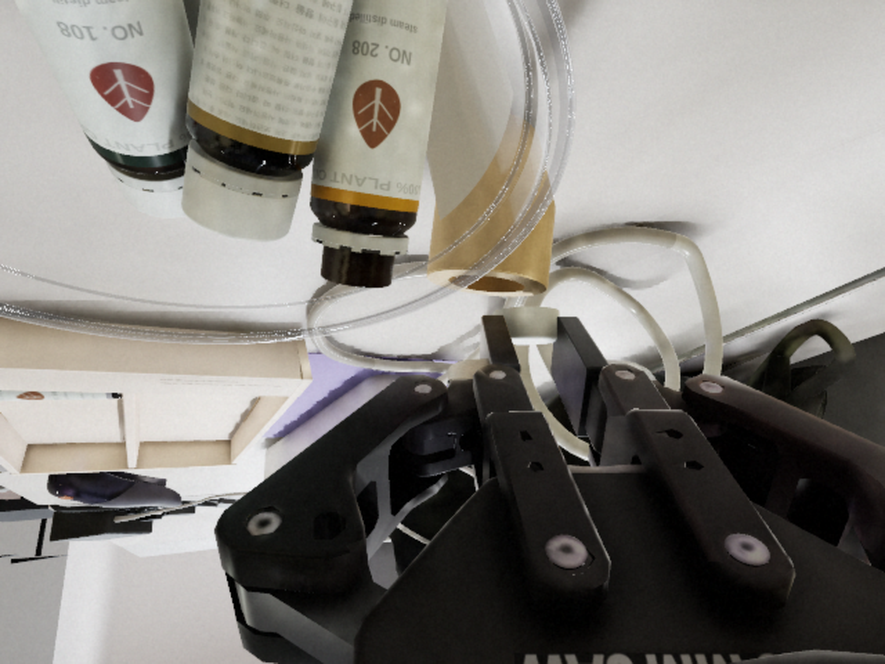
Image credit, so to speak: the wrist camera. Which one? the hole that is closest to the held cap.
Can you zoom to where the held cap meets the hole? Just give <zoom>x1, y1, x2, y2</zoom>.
<zoom>360, 140, 670, 450</zoom>
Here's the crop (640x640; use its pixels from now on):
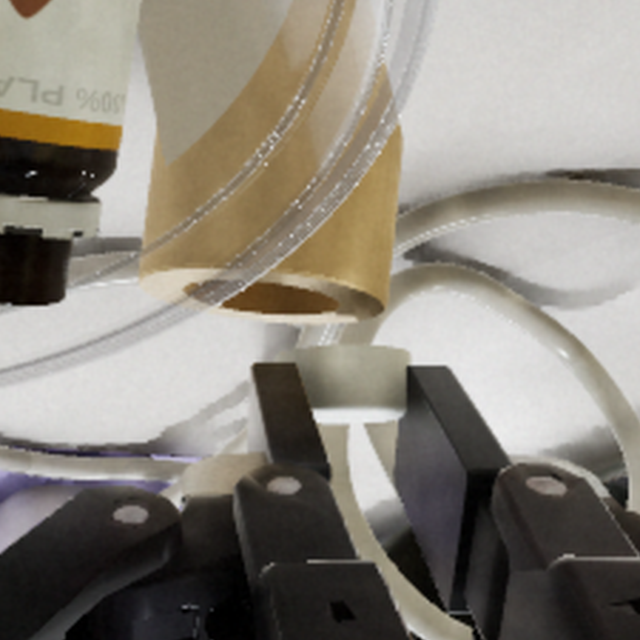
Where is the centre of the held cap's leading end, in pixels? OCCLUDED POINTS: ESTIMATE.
x=342, y=355
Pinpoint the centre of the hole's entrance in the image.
x=260, y=298
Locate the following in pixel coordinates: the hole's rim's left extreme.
x=183, y=291
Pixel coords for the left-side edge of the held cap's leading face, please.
x=275, y=356
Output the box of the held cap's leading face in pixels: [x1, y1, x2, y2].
[275, 344, 411, 365]
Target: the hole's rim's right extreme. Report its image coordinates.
x=340, y=306
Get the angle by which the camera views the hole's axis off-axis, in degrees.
78°
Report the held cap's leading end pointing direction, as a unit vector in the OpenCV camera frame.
[0.00, -0.99, 0.12]
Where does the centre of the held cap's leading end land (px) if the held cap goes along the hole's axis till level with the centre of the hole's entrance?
x=347, y=306
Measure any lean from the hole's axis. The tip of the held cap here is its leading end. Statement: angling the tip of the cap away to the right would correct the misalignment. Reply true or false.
true
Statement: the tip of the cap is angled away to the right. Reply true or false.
false
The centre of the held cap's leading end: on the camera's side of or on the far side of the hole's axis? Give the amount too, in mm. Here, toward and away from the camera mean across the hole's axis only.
Unclear from this view: somewhere between 9.0 mm to the camera's side and 1.0 mm to the far side. A closer look or another angle would help.
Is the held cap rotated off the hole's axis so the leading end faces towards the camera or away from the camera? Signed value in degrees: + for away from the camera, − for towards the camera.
0
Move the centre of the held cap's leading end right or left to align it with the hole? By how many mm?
Left, 14.2 mm
